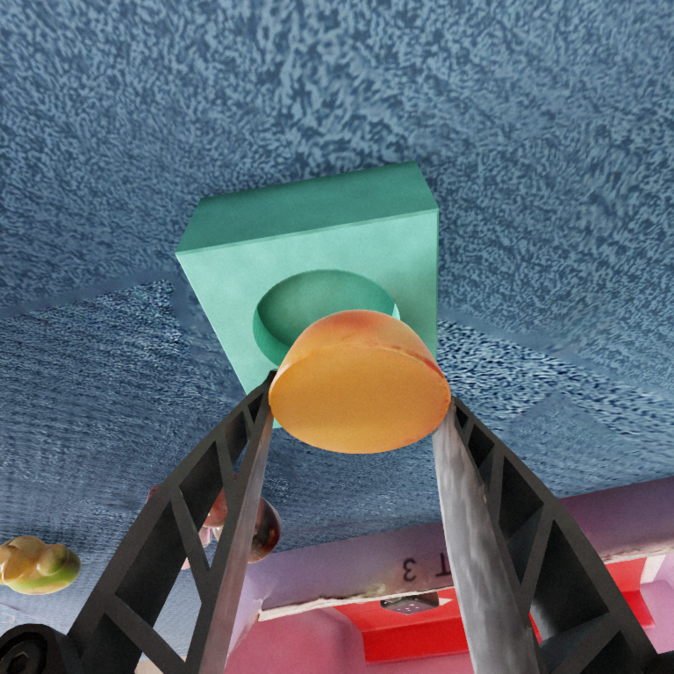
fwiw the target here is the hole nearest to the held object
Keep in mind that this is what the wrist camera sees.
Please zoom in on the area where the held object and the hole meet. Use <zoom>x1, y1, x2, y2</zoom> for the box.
<zoom>210, 140, 570, 500</zoom>
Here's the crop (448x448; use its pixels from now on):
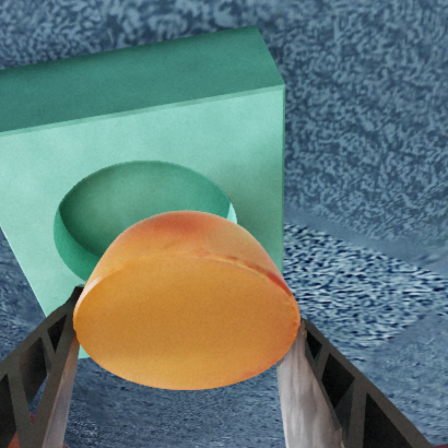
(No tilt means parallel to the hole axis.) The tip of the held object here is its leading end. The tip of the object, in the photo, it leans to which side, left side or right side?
right
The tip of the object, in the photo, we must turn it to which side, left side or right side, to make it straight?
left
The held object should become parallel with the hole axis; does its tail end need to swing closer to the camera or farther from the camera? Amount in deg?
1 degree closer
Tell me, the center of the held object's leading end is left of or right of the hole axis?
Right
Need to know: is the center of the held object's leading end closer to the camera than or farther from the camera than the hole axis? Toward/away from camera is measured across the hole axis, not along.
Farther
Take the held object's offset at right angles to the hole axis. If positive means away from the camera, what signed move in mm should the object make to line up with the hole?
-1.6 mm
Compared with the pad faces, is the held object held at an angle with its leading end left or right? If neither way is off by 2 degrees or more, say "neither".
neither
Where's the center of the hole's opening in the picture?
(145, 237)
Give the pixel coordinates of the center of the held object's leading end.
(184, 265)
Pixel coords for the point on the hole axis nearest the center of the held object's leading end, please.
(146, 262)
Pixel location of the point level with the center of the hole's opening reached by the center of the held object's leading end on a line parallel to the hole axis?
(181, 240)
